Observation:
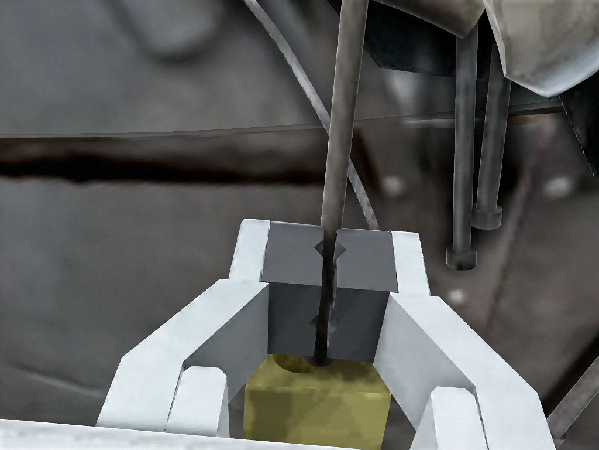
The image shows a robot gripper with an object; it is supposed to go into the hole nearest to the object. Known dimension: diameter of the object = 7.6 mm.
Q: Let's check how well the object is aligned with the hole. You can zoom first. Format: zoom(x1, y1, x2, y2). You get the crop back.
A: zoom(200, 240, 410, 450)
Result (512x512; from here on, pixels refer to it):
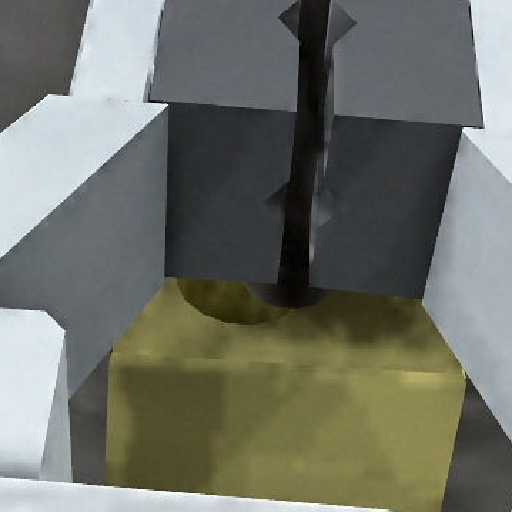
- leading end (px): (286, 276)
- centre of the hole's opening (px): (241, 279)

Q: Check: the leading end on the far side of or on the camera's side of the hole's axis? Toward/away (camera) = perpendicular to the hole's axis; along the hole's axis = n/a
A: camera's side

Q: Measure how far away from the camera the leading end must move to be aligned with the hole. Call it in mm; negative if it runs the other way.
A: 3
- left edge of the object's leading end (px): (240, 271)
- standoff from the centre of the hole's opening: 4 mm
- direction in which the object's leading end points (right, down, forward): [-0.07, 0.88, 0.47]

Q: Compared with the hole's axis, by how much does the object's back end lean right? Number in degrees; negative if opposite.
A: 0
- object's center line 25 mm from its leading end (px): (315, 15)
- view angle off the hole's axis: 50°

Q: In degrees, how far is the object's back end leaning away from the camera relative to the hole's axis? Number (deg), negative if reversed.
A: -1
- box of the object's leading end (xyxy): [241, 245, 332, 309]
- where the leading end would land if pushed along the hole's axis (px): (283, 309)
